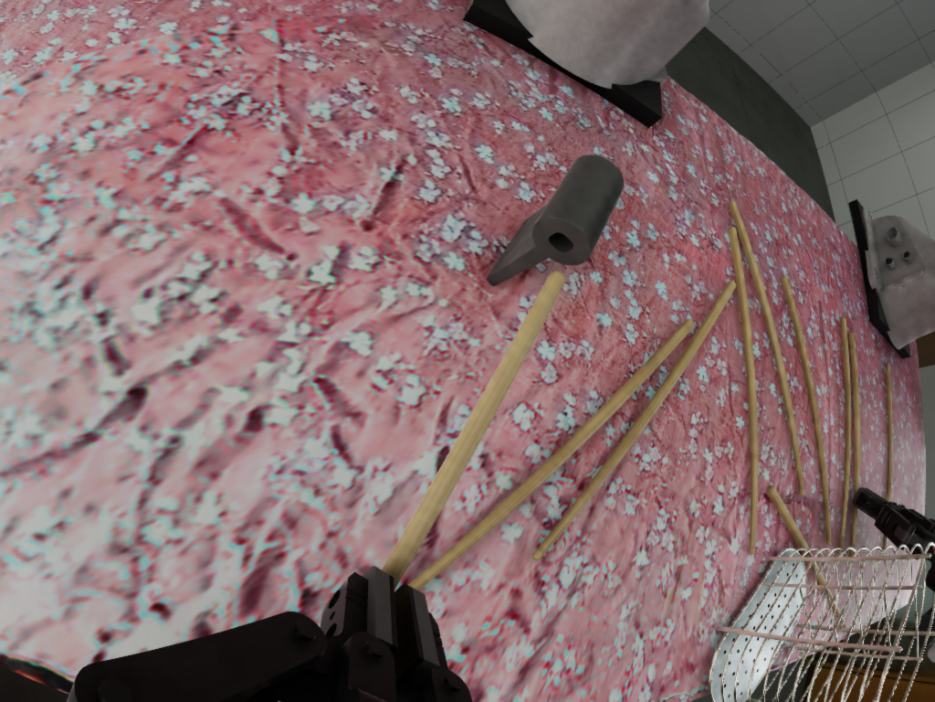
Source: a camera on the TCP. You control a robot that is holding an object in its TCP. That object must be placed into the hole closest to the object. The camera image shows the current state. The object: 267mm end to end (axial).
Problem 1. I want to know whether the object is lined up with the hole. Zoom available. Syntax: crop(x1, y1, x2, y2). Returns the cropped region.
crop(510, 200, 660, 350)
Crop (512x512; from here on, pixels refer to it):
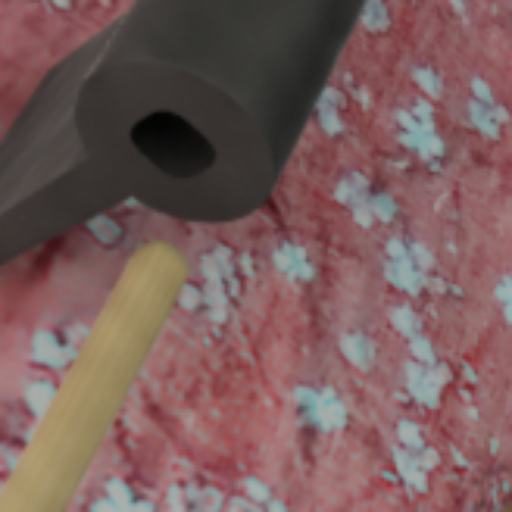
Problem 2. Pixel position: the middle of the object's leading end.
(167, 252)
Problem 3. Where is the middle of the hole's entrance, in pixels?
(172, 145)
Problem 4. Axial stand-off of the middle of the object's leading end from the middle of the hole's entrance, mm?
8.5 mm
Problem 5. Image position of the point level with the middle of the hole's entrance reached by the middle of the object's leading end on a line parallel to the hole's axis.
(192, 205)
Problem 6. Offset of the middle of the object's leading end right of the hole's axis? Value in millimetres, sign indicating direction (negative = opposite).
5.8
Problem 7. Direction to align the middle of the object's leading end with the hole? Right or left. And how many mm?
left, 5.8 mm
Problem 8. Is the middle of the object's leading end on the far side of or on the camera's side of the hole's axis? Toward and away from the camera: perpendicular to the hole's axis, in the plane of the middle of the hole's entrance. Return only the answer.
far side
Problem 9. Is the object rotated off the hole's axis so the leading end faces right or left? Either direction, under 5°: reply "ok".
ok
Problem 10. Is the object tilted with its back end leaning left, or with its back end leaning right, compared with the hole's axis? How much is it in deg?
0°
